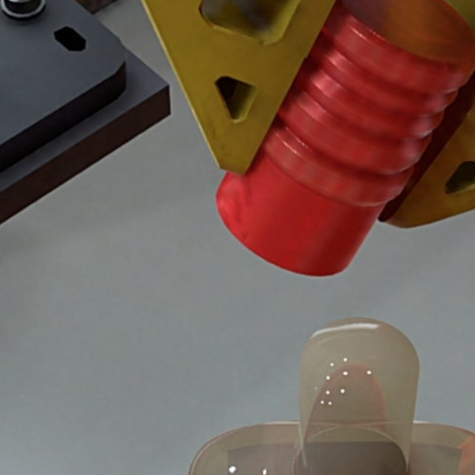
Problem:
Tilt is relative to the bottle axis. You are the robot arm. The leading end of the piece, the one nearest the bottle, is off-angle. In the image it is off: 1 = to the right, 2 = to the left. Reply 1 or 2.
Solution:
2
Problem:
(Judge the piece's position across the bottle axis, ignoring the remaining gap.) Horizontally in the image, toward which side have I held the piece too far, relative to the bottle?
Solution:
The left.
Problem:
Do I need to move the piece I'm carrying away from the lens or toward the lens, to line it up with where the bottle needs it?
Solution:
I need to move it away from the lens.
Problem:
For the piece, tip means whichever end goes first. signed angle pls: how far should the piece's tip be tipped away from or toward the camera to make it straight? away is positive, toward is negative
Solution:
+18°
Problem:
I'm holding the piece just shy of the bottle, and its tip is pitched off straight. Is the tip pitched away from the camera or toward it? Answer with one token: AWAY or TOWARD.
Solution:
TOWARD
